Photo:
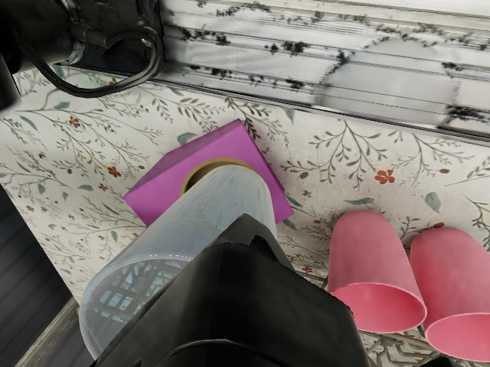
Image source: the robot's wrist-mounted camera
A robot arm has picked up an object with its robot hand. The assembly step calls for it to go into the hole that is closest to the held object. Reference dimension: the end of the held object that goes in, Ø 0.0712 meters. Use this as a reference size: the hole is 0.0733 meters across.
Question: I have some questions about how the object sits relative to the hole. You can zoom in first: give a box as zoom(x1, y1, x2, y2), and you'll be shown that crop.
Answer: zoom(190, 120, 340, 270)
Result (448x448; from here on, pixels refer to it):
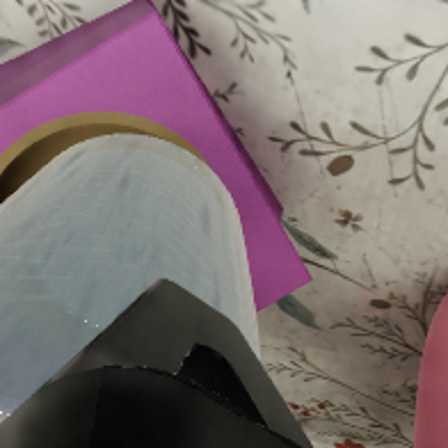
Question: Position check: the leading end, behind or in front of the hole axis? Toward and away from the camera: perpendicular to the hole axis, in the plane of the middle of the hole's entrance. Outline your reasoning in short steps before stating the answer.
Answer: Leading end at (130, 239), hole at (102, 239)
Gap along the axis ≈ 8.2 mm
Pushed straight in, it lands at (129, 229)
Its miss has a component of 5.4 px toward the viewer
Scale that way ≈ 3.01 px/mm
Offset = 5.4 / 3.01 = 1.8 mm
Answer: In front
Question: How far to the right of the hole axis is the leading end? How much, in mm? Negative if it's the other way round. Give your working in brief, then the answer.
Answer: Leading end at (130, 239), hole at (102, 239)
Gap along the axis ≈ 8.2 mm
Pushed straight in, it lands at (129, 229)
Its miss has a component of 28.1 px to the right
Scale that way ≈ 3.24 px/mm
Offset = 28.1 / 3.24 = 8.7 mm
Answer: 8.7
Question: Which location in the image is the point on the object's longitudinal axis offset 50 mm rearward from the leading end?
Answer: (100, 324)
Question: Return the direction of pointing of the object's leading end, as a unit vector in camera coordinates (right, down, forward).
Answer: [0.10, -0.34, 0.93]
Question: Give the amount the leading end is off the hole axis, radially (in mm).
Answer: 8.8 mm
